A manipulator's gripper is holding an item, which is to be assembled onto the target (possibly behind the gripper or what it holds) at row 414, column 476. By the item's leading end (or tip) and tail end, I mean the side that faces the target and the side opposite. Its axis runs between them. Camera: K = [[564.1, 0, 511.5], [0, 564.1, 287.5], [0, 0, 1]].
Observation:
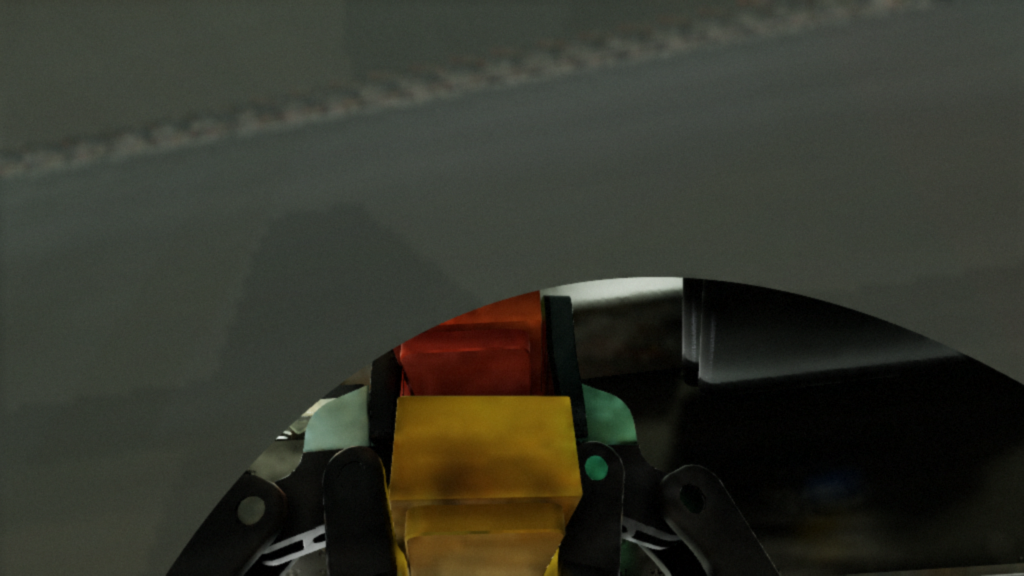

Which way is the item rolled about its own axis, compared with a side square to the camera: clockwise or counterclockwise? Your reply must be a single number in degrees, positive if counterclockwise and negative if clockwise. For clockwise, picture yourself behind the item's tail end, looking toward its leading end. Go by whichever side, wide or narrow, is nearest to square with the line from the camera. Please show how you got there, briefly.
Across its leading end, its midline runs from (405,465) to (545,463)
Square to the camera, that would run from (405,467) to (546,462)
So it's rolled about 3° clockwise
=> -3

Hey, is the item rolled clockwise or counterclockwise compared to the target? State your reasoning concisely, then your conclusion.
Across its leading end, its midline runs from (405,465) to (545,463)
Matched to the target, that would run from (406,470) to (546,459)
So it's rolled about 8° clockwise
=> clockwise

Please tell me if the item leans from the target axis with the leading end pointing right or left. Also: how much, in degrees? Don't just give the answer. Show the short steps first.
Leading end at (476,464)
20 mm back along its center line: (478,559)
If it were straight, that would be at (475,560)
The difference has a component of 2.4 px right
At about 4.89 px/mm, that's 2.4 / 4.89 = 0.5 mm
Its tail end leans asin(0.5 / 20) = 1° that way, so its leading end points left
=> 1 degree left

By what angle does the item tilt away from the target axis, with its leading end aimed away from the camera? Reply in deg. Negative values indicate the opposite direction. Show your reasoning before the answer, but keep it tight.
If it were straight, the item would be seen about 69° from end-on
It's seen about 67° from end-on
Its tail end leans 69 - 67 = 2° closer to the camera, so its leading end points farther from the camera
=> 2

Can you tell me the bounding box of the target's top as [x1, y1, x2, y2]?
[395, 346, 534, 463]

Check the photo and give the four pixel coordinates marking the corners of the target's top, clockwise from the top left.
(395,353), (531,346), (534,458), (437,463)

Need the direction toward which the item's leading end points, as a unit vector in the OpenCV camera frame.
[-0.06, -0.76, 0.64]

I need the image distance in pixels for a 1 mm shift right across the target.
4.2

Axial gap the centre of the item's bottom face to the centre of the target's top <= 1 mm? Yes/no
no

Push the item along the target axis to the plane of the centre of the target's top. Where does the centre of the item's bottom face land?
(476,415)
